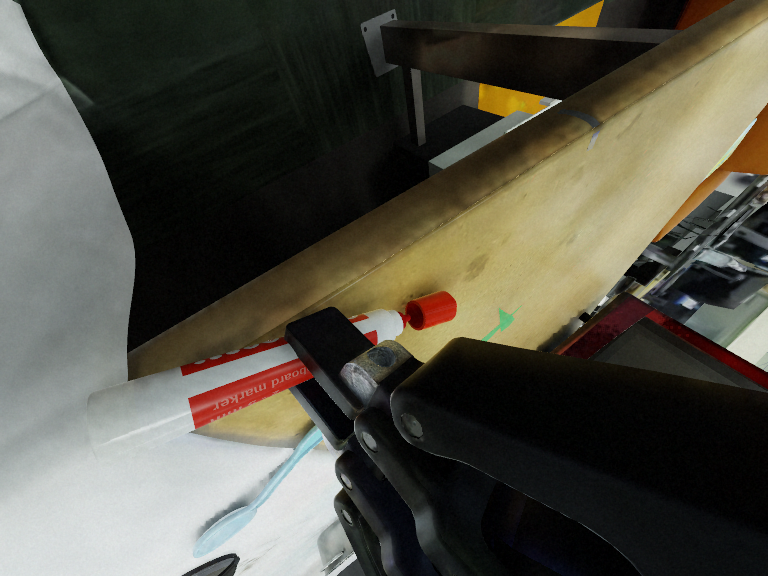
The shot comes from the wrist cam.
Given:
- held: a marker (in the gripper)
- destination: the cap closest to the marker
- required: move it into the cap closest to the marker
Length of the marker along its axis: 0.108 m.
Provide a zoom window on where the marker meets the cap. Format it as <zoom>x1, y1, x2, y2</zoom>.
<zoom>340, 270, 450, 380</zoom>
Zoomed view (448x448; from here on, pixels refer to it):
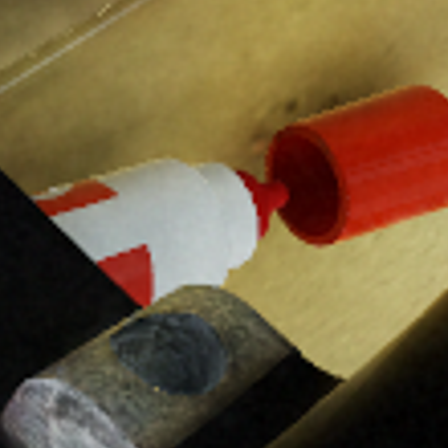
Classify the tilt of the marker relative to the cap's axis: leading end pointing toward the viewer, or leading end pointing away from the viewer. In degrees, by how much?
Away, 6.7°
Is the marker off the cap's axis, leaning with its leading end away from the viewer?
Yes
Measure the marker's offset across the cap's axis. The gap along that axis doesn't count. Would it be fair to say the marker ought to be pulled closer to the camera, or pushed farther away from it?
pushed
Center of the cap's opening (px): [304, 186]
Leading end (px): [278, 192]
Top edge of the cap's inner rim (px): [287, 136]
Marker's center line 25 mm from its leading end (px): [119, 250]
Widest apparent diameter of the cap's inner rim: 105 px
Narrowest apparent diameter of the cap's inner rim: 64 px
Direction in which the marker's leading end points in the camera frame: [0.75, -0.18, 0.64]
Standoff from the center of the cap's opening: 7 mm
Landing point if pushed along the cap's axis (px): [323, 178]
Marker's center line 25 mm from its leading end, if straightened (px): [104, 249]
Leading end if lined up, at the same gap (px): [260, 200]
